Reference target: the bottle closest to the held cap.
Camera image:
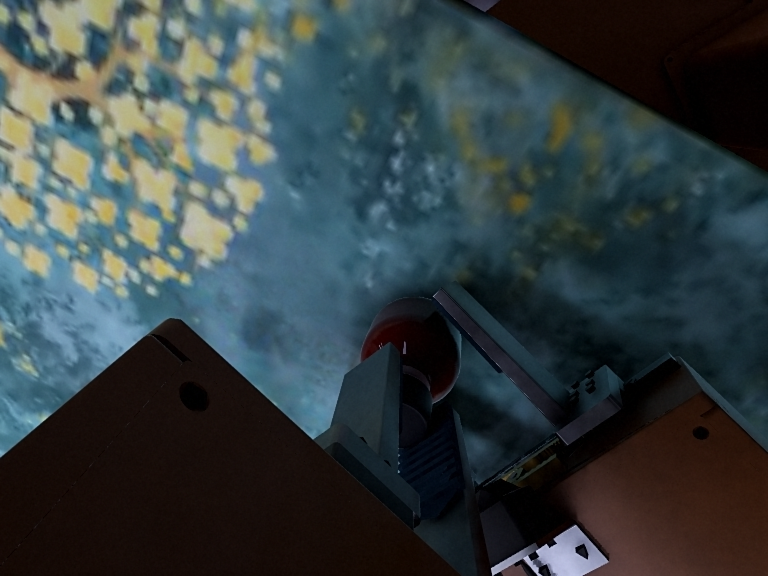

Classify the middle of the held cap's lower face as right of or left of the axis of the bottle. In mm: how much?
left, 0.7 mm

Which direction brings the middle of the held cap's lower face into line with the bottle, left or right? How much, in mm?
right, 0.7 mm

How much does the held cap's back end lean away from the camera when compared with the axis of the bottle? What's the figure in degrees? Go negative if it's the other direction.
5.8

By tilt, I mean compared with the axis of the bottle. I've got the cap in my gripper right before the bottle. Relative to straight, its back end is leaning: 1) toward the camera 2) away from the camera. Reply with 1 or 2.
2

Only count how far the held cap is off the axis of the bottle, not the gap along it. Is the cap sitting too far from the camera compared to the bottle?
No

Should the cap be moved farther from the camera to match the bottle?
Yes
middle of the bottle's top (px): (401,396)
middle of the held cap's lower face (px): (399,398)
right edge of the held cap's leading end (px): (432,406)
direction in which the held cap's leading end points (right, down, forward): [0.16, -0.46, 0.87]
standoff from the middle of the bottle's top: 4.3 mm
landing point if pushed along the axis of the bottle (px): (400,392)
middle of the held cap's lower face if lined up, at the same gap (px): (400,402)
